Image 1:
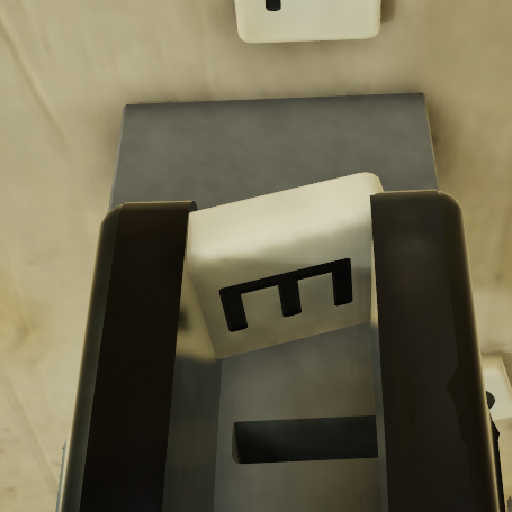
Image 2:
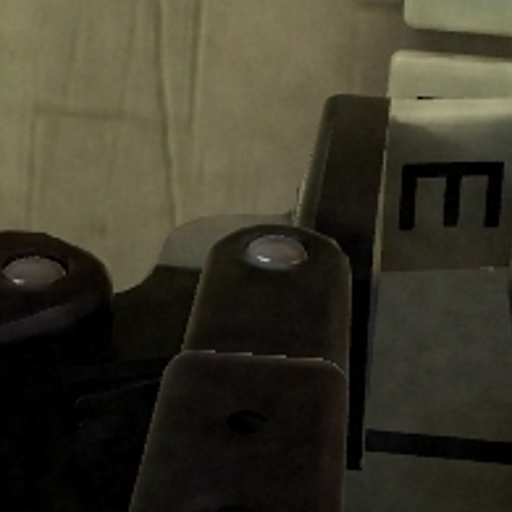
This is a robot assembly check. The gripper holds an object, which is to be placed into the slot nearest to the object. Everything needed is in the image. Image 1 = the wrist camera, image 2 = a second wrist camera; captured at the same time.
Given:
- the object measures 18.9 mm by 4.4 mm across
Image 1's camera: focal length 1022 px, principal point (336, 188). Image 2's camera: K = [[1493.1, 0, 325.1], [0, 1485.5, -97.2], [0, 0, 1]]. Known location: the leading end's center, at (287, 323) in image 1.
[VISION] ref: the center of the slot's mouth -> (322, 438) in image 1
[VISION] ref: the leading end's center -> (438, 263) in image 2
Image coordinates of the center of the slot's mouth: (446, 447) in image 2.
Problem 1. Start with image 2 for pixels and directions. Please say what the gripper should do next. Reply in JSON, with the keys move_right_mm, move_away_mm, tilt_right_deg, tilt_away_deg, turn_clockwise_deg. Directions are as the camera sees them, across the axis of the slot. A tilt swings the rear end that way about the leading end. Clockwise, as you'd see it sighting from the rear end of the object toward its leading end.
{"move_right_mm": 2.8, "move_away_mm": 0.1, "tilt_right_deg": 0, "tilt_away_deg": 9, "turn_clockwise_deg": 12}
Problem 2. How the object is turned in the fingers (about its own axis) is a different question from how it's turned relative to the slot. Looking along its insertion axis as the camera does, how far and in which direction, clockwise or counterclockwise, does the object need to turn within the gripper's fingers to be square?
It needs to turn 13° clockwise in the fingers.
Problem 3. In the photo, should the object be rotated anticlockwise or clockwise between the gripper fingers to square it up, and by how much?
It should be rotated 13° clockwise between the fingers.
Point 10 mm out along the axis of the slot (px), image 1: (319, 388)
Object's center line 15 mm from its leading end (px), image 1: (274, 241)
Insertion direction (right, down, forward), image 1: [0.01, 0.69, 0.73]
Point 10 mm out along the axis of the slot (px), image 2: (454, 363)
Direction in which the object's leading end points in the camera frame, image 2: [-0.05, 0.96, 0.29]
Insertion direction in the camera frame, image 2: [-0.08, 0.99, 0.13]
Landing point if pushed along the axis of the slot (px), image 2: (422, 444)
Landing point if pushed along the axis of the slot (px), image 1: (296, 439)
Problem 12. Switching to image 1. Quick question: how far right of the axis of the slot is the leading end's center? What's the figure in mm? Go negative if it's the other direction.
-2.8
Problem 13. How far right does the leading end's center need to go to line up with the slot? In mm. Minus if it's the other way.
2.8
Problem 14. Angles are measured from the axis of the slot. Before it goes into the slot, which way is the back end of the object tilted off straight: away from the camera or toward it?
The back end is tilted 9° toward the camera.
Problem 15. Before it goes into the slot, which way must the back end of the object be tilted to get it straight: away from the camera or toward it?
The back end must be tilted 9° away from the camera.
